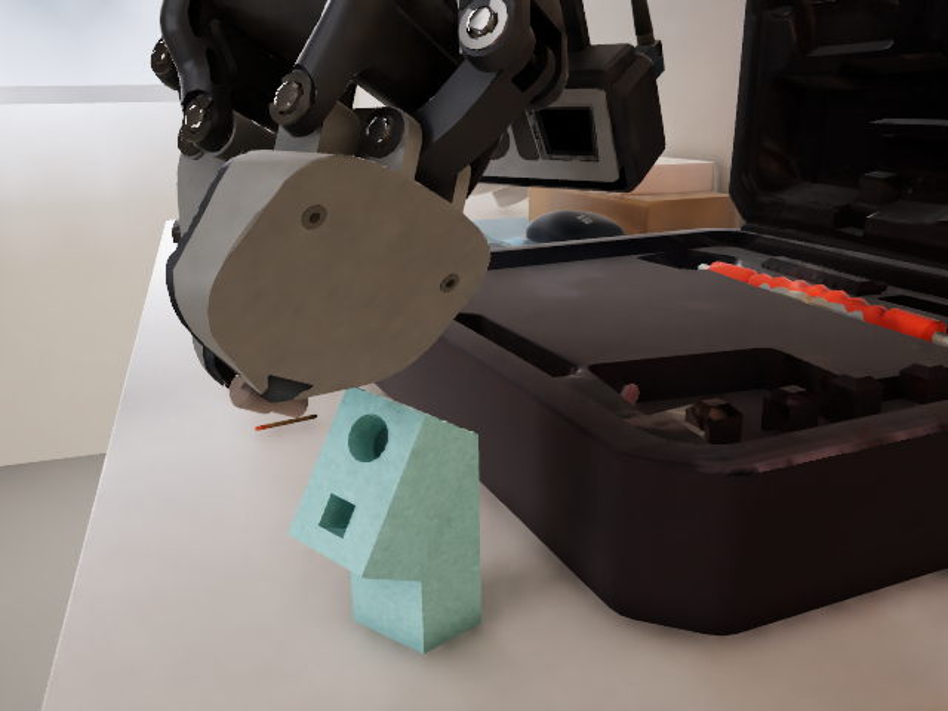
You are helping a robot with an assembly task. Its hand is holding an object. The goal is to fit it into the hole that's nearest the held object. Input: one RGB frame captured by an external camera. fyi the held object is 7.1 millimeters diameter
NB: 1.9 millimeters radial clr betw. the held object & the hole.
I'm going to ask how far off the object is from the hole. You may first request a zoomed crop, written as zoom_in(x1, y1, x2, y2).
zoom_in(180, 300, 430, 550)
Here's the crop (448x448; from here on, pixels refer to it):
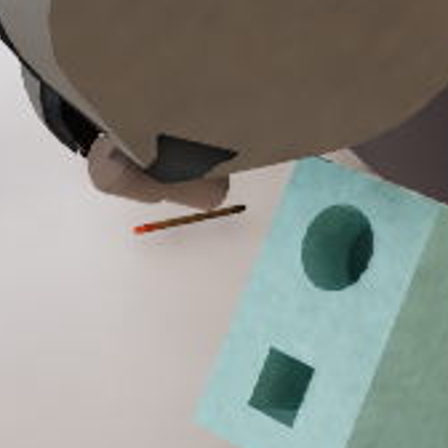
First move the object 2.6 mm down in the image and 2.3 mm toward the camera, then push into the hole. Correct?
Yes. It's already straight, so go ahead.
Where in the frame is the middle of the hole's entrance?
[336, 247]
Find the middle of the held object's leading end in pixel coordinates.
[214, 186]
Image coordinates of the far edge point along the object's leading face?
[196, 181]
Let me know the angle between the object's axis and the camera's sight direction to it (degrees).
43.8
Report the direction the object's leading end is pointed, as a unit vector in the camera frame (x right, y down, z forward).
[0.51, 0.23, 0.83]
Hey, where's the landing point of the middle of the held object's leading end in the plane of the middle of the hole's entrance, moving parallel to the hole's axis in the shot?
[329, 222]
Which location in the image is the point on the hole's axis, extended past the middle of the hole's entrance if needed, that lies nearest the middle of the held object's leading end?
[221, 214]
